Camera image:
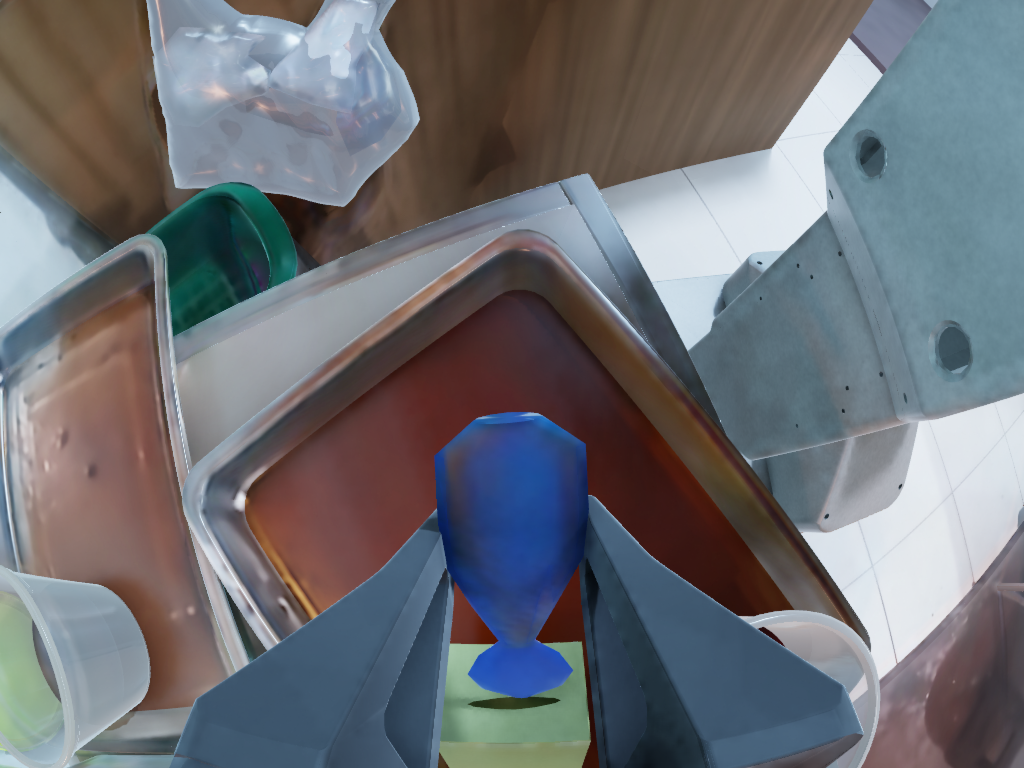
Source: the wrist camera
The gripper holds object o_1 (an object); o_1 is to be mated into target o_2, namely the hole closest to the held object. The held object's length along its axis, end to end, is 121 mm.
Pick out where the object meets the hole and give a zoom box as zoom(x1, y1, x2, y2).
zoom(280, 368, 680, 768)
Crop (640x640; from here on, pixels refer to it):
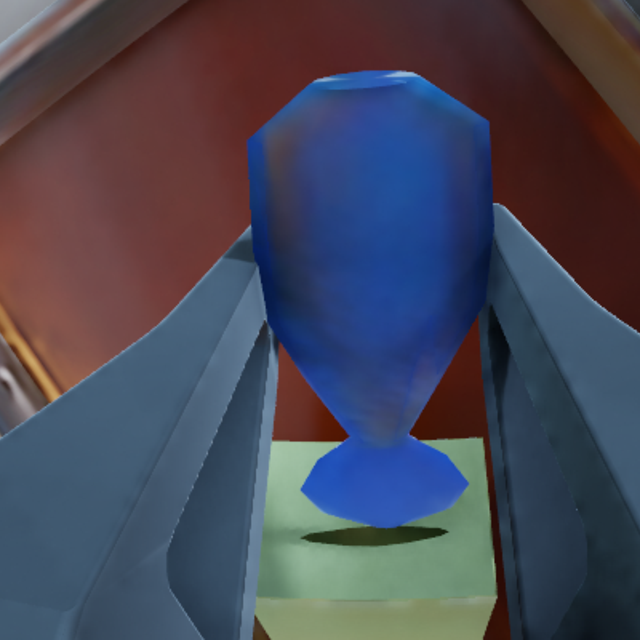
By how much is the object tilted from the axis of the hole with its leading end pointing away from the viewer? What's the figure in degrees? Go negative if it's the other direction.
2
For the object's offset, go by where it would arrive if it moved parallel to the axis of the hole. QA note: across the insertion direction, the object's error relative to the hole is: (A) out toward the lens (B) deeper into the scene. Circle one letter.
A
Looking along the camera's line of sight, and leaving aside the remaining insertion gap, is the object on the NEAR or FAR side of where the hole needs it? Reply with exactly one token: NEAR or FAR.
NEAR
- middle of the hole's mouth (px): (374, 536)
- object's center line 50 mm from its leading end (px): (382, 421)
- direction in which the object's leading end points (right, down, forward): [0.03, 0.84, 0.54]
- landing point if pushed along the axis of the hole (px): (388, 546)
